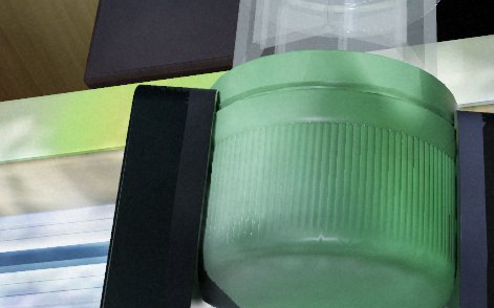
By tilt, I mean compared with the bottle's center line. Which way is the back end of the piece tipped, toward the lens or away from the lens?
Away from the lens
